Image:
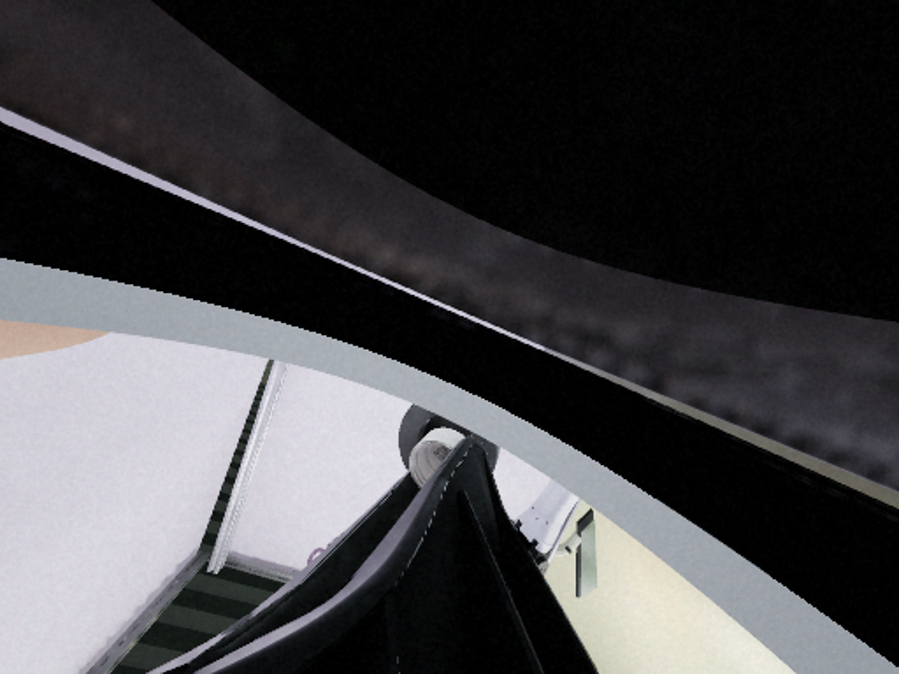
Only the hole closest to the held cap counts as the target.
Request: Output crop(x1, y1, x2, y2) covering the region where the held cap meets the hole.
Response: crop(330, 370, 510, 550)
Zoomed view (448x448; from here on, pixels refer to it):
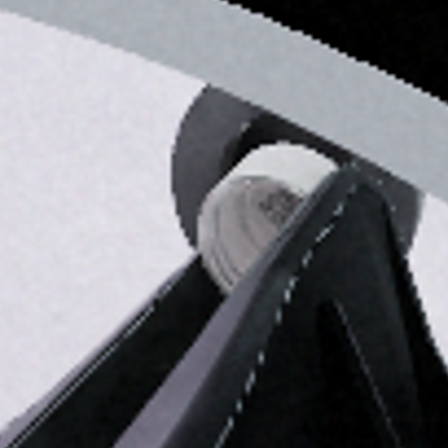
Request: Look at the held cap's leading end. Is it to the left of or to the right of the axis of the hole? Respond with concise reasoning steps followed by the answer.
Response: Leading end at (296, 208), hole at (286, 187)
Gap along the axis ≈ 8.6 mm
Pushed straight in, it lands at (309, 193)
Its miss has a component of 22.5 px to the right
Scale that way ≈ 4.46 px/mm
Offset = 22.5 / 4.46 = 5.0 mm
Final answer: Right
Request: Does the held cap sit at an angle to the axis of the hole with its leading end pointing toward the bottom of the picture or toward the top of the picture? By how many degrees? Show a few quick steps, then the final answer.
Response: Leading end at (296, 208)
10 mm back along its center line: (278, 238)
If it were straight, that would be at (280, 228)
The difference has a component of 11.1 px toward the bottom of the picture
At about 5.39 px/mm, that's 11.1 / 5.39 = 2.1 mm
Its tail end leans asin(2.1 / 10) = 12° that way, so its leading end points toward the top of the picture
Final answer: Up, 12 degrees
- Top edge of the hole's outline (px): (286, 112)
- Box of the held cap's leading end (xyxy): [231, 141, 366, 274]
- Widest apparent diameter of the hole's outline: 156 px
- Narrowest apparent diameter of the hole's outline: 137 px
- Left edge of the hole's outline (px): (218, 179)
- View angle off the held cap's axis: 39 degrees
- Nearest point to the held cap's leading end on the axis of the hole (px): (273, 202)
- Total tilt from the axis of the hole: 12 degrees
